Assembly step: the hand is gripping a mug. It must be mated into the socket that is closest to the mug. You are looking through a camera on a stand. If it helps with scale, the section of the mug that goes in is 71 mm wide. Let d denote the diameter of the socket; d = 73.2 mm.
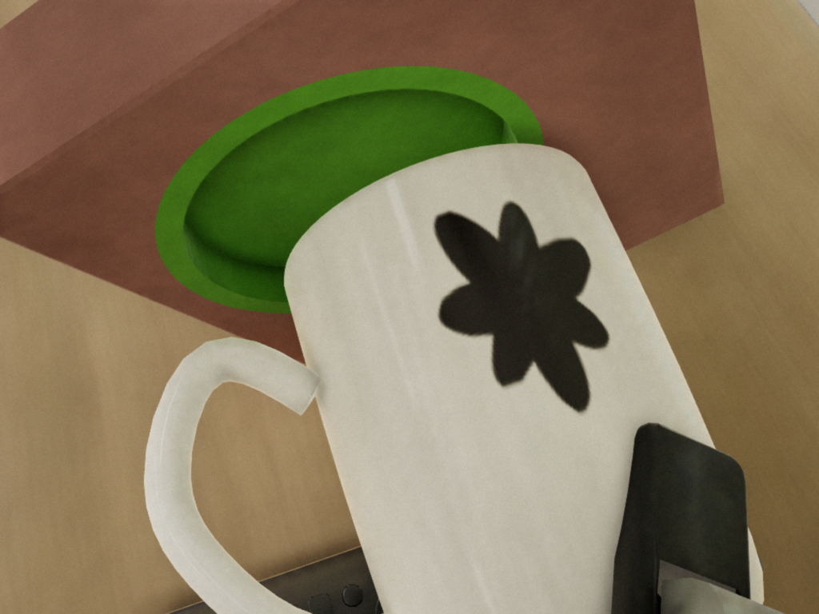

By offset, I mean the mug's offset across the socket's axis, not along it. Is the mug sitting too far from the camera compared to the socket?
Yes

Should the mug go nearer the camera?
Yes

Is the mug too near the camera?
No

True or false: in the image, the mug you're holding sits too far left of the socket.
False

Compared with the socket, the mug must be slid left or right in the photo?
Left

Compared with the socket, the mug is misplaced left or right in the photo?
Right

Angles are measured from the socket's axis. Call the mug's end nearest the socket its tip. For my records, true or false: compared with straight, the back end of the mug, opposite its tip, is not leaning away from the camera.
False
